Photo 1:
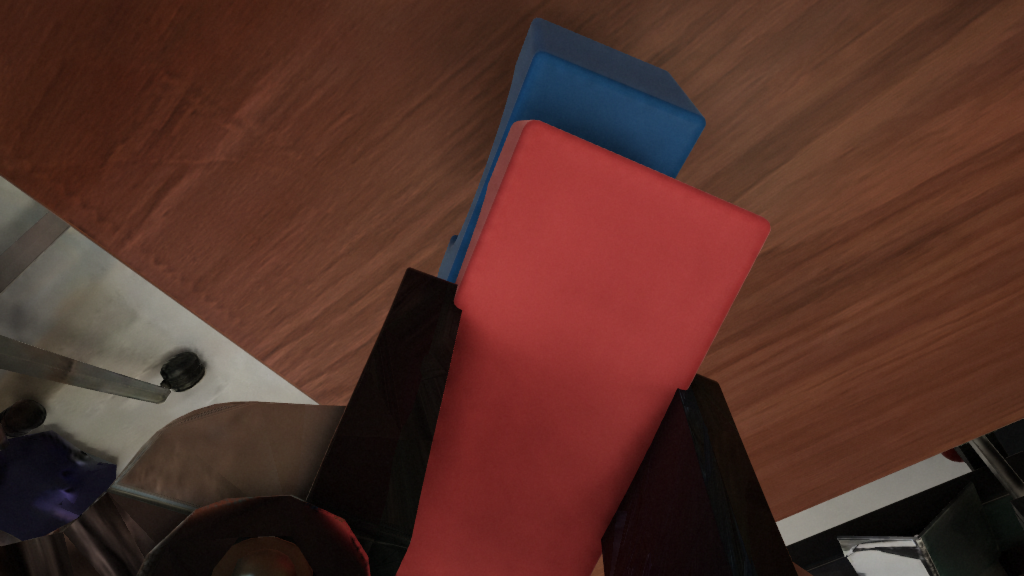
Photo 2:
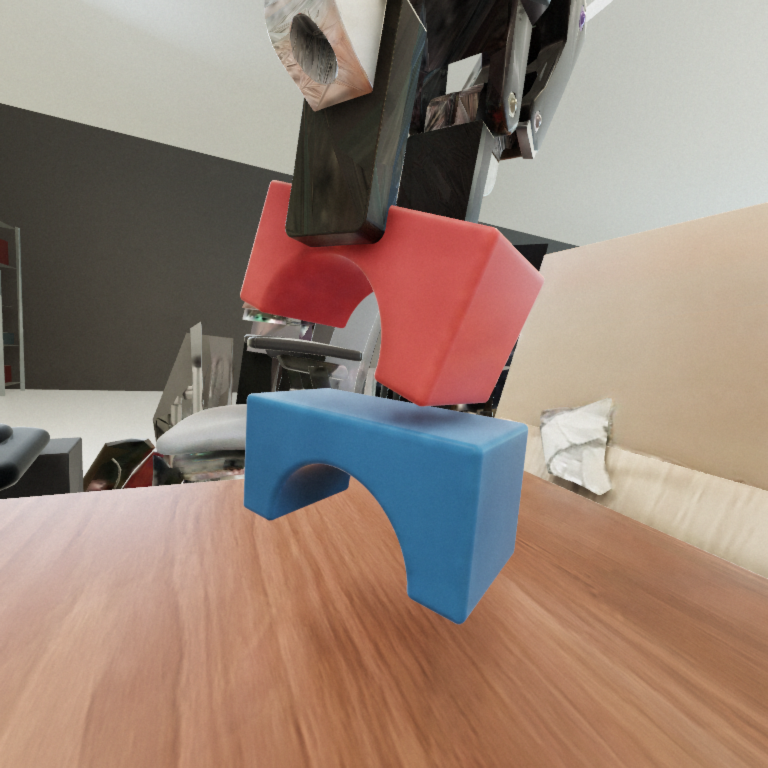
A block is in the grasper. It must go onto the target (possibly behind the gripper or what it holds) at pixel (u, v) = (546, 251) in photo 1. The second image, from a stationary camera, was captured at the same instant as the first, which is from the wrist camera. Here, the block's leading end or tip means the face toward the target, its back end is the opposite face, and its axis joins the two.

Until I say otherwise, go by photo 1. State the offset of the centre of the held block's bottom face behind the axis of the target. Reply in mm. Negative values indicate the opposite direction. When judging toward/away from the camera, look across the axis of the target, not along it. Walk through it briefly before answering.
Photo 1: leading end at (526, 330), target at (546, 251)
Photo 2: leading end at (355, 348), target at (377, 407)
Let g be the gap along the axis, d the offset away from photo 1's camera, and s the offset to the right in photo 1
s ≈ -3.8 mm
In photo 1 it looks 12.7 mm out along the axis: 0.5 g + 0.86 d + 0.03 s = 12.7
In photo 2 it looks 13.5 mm out along the axis: 0.99 g + 0.04 d - 0.17 s = 13.5
Solving: g = 12.7 mm, d = 7.5 mm
=> 7.5

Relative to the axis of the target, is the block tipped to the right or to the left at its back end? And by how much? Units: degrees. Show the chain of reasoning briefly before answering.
Leading end at (526, 330)
20 mm back along its center line: (538, 381)
If it were straight, that would be at (527, 421)
The difference has a component of 12.4 px to the right
At about 7.52 px/mm, that's 12.4 / 7.52 = 1.6 mm
Its back end leans asin(1.6 / 20) = 5° that way, so its leading end points to the left
=> Right, 5°

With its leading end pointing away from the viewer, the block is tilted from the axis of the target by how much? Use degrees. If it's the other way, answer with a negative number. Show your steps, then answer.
If it were straight, the block would be seen about 38° from end-on
It's seen about 20° from end-on
Its back end leans 38 - 20 = 18° toward the viewer, so its leading end points away from the viewer
=> 18

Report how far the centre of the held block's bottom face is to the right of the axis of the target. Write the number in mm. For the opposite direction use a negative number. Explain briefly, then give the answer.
Leading end at (526, 330), target at (546, 251)
Gap along the axis ≈ 12.8 mm
Pushed straight on, it lands at (526, 287)
Its miss has a component of 21.7 px to the left
Scale that way ≈ 5.65 px/mm
Offset = 21.7 / 5.65 = 3.8 mm
=> -3.8

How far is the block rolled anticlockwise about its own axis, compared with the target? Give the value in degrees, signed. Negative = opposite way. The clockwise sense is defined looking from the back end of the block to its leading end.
-2

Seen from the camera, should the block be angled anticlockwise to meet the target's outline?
Yes

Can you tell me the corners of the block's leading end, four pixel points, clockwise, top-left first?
(514, 117), (688, 193), (537, 507), (379, 455)

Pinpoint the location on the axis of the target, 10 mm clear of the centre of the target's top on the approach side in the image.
(548, 282)

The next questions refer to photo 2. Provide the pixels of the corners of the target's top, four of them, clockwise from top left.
(244, 393), (328, 387), (531, 423), (481, 448)

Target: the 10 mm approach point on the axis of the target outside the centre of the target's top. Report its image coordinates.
(381, 363)

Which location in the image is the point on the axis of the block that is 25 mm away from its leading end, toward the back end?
(392, 244)

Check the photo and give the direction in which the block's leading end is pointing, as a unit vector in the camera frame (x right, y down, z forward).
[-0.35, 0.90, 0.24]

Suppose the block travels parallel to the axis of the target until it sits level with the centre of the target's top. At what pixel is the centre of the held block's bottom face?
(352, 401)

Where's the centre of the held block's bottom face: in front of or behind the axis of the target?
Behind

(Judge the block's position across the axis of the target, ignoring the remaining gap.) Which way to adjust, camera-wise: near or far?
Near.
